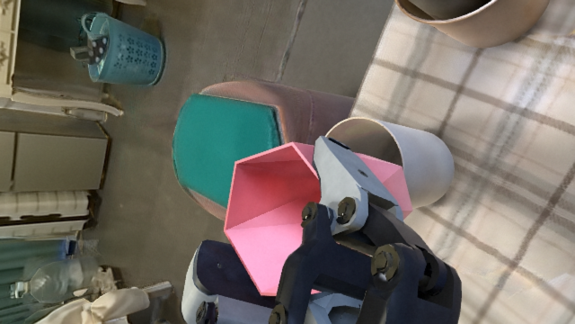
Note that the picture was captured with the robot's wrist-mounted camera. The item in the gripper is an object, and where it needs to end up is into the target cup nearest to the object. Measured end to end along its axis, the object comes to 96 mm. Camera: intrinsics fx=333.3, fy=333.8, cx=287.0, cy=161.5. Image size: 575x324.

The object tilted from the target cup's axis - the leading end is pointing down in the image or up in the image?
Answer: up

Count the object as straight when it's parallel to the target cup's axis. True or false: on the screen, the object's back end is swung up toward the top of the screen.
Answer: False

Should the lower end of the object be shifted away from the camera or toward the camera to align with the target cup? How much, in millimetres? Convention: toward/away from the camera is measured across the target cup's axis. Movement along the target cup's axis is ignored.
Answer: away, 15.3 mm

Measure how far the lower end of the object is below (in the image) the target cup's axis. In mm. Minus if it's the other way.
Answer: 18.0

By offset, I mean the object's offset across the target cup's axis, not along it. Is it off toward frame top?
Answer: No

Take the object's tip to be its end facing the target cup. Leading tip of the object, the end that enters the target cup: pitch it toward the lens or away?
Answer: Toward the lens

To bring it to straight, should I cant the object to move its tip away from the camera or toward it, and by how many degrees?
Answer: Tip toward the camera, 5°

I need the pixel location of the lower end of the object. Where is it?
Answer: [372, 194]

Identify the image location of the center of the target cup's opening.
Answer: [355, 168]

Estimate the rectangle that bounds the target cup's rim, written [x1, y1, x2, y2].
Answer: [316, 118, 402, 219]

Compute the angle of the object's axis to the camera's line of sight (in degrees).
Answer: 27°

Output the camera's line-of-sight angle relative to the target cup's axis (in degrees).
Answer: 33°

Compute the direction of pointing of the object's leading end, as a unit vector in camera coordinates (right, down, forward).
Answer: [0.63, -0.05, 0.77]

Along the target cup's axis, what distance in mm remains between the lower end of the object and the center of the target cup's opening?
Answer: 4.8 mm

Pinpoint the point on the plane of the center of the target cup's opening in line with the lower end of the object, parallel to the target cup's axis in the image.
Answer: [376, 194]

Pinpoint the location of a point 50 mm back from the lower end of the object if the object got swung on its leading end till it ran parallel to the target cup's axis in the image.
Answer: [325, 199]
